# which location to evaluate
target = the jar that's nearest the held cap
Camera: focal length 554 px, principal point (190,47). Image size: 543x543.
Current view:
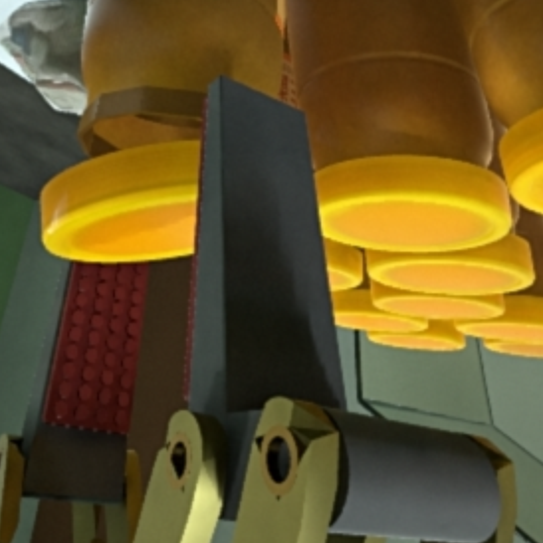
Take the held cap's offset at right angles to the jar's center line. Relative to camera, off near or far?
Near
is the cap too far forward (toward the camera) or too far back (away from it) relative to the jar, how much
too far forward, 10.0 mm
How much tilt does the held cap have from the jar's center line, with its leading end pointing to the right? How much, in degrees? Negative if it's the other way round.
-15
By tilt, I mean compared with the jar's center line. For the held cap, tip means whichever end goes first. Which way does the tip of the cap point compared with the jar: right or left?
Left
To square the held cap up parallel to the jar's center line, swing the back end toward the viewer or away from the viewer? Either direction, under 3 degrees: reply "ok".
ok
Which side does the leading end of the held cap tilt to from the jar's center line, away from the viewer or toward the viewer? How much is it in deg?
0 degrees
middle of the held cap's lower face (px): (164,188)
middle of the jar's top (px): (171,155)
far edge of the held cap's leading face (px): (159,220)
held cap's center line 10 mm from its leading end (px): (169,229)
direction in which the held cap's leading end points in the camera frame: [-0.14, -0.84, 0.52]
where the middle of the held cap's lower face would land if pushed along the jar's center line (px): (171,140)
